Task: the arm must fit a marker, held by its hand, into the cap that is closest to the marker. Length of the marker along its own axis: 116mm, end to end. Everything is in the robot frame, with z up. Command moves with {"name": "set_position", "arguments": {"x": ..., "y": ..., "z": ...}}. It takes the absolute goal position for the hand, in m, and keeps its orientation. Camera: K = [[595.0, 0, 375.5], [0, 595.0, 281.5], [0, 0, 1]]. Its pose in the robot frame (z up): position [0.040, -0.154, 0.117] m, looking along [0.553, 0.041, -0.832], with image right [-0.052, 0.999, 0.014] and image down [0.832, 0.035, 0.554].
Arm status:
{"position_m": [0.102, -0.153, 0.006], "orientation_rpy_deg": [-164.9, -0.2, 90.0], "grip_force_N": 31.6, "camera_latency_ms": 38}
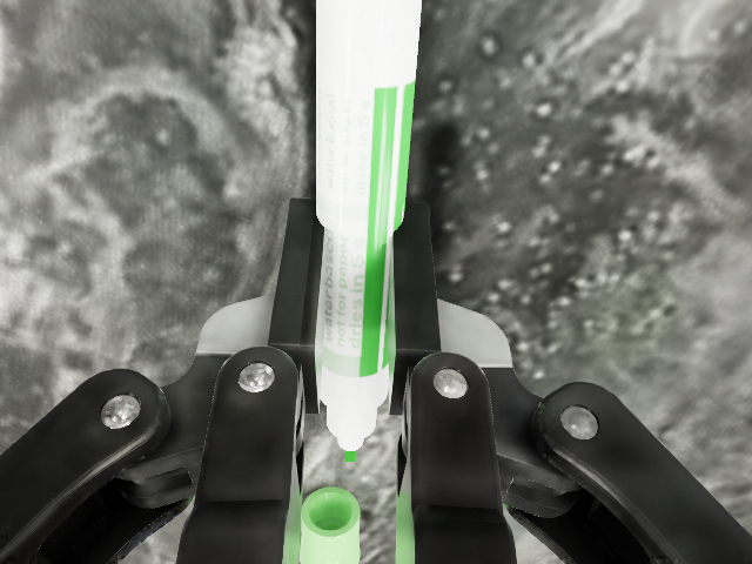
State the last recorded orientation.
[-164.9, -0.2, 90.0]
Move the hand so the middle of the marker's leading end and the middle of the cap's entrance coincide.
{"name": "set_position", "arguments": {"x": 0.131, "y": -0.158, "z": 0.001}}
